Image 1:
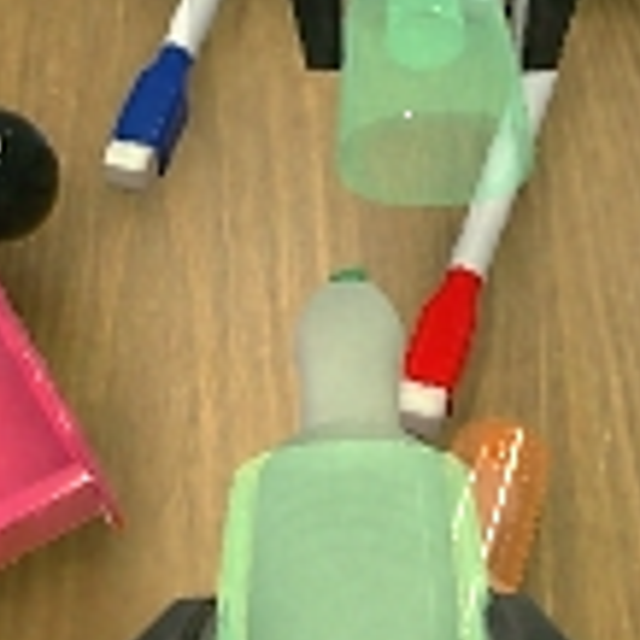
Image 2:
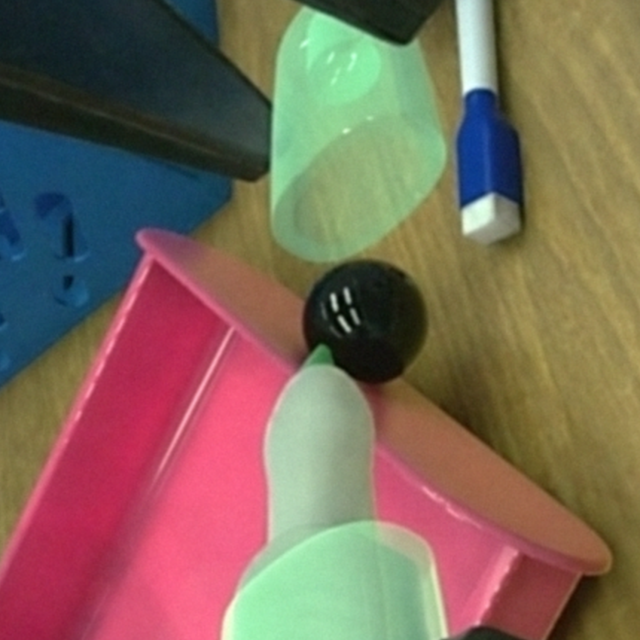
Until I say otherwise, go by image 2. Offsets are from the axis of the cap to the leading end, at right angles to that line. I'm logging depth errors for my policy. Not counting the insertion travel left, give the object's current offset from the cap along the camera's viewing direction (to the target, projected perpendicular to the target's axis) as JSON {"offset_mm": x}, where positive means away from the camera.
{"offset_mm": 9.1}

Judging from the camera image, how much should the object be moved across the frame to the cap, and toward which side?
6.9 mm toward the right

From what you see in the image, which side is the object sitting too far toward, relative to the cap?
The left
